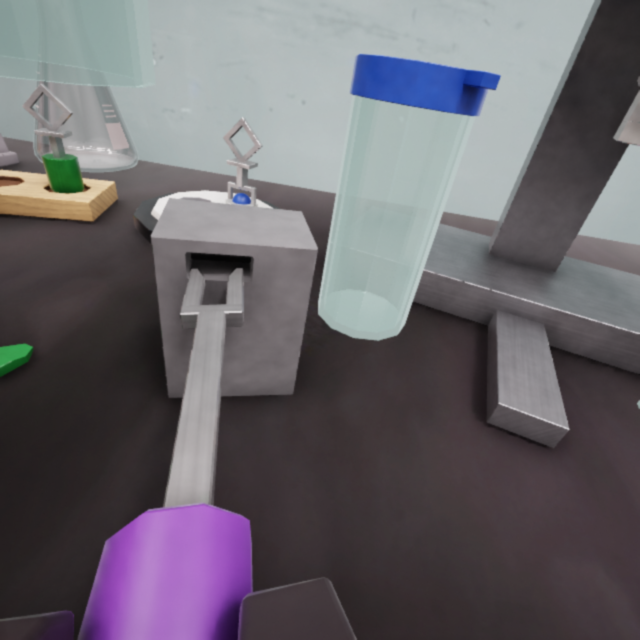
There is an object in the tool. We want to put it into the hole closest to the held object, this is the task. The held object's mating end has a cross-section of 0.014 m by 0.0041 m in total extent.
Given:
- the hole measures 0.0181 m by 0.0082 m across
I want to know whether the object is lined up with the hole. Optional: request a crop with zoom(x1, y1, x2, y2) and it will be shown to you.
zoom(110, 210, 330, 430)
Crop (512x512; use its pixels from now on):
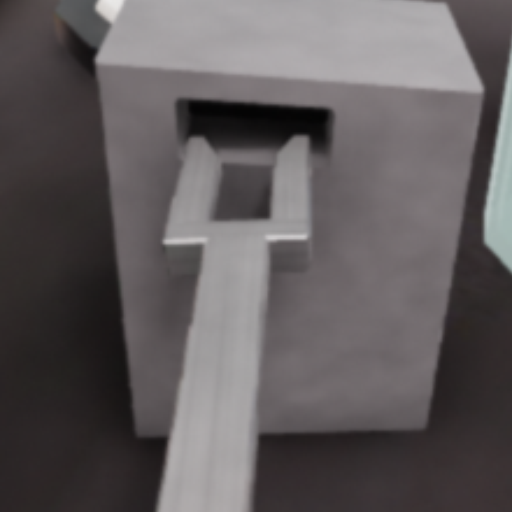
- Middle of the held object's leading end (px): [251, 150]
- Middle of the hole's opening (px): [256, 134]
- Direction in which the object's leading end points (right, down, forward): [-0.17, -0.58, 0.80]
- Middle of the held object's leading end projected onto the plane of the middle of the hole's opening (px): [251, 147]
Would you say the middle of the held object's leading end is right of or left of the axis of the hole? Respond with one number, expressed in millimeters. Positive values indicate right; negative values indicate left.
-0.5
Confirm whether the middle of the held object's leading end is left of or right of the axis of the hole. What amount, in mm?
0.5 mm left
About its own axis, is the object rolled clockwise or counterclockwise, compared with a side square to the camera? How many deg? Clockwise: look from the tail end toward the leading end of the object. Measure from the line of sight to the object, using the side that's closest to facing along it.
11° counterclockwise
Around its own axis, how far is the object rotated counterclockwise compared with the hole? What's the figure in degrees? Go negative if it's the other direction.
5
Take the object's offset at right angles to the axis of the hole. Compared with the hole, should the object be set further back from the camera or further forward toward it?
Further forward
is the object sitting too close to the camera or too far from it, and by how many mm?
too far from the camera, 1.8 mm
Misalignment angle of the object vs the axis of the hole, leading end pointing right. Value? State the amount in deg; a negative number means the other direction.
1
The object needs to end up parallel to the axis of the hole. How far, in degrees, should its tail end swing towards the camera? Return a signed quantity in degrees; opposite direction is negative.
0
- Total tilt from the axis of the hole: 1°
